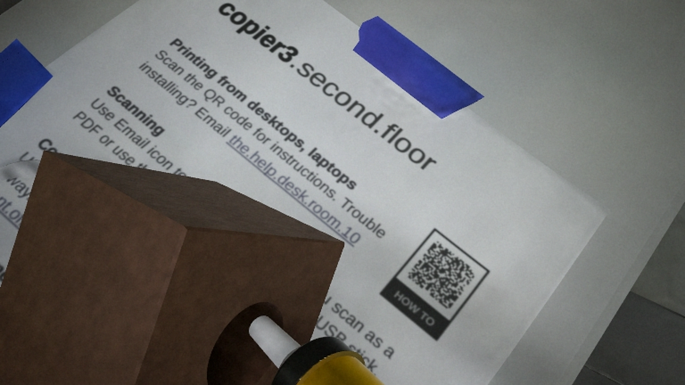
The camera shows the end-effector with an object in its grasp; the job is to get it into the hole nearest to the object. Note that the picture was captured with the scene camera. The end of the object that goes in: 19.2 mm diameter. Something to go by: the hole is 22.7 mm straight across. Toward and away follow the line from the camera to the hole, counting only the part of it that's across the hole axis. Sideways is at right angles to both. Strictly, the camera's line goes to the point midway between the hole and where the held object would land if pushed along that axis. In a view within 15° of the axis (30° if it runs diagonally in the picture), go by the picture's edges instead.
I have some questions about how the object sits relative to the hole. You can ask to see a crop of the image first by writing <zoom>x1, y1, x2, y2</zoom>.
<zoom>110, 125, 370, 385</zoom>
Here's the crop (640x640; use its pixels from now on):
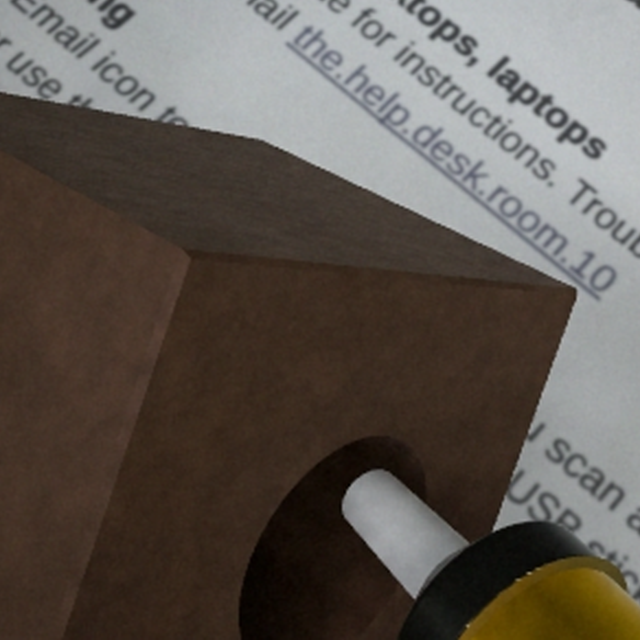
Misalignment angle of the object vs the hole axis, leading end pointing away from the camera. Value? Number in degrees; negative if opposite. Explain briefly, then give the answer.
If it were straight, the object would be seen about 56° from end-on
It's seen about 51° from end-on
Its tail end leans 56 - 51 = 5° nearer to the camera, so its leading end points further from the camera
Answer: 5
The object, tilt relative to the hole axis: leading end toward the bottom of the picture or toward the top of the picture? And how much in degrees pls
Up, 11 degrees
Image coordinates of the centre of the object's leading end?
(366, 493)
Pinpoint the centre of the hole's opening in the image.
(337, 554)
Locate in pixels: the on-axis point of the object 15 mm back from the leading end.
(466, 596)
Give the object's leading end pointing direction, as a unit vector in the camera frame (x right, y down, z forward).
[-0.62, -0.44, 0.65]
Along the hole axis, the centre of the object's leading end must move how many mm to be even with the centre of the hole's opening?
1.1 mm
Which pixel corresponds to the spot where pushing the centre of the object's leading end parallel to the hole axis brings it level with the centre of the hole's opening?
(357, 488)
